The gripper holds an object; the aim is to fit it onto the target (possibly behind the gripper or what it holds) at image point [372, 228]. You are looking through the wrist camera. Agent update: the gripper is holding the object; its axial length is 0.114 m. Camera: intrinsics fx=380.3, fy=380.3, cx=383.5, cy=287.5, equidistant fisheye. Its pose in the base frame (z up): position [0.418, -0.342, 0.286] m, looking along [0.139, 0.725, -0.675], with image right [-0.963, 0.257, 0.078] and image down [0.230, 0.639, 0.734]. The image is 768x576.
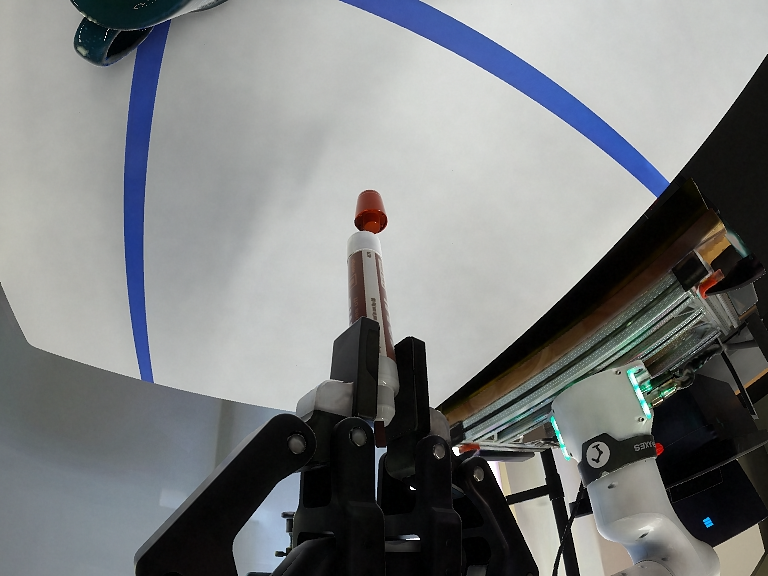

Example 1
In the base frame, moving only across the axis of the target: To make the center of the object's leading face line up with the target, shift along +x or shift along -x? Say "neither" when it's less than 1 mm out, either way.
-x

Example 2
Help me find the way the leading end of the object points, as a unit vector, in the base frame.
[0.04, 0.10, -0.99]

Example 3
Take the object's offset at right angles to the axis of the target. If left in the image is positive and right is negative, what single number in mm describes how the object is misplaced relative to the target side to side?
+5.3 mm

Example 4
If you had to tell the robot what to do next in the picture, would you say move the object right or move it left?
I'd say move it right.

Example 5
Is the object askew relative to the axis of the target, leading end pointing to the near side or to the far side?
far side

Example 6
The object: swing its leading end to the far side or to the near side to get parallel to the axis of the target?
near side

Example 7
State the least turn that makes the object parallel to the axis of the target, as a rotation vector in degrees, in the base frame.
[-6, 2, 0]

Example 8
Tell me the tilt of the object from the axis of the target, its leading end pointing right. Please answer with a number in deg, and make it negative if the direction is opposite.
-1

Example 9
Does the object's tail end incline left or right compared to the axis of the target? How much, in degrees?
right, 1 deg

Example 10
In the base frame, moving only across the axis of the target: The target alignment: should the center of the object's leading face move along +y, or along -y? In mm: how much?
+y, 0.8 mm

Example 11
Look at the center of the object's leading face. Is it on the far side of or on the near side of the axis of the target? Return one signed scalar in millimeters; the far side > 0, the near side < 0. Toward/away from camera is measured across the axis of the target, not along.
+0.4
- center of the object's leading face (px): (363, 244)
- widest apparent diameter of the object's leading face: 34 px
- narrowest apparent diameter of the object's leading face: 28 px
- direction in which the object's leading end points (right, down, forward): [-0.09, -0.65, 0.75]
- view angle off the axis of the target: 38 deg
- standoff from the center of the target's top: 12.9 mm
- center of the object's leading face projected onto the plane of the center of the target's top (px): (362, 229)
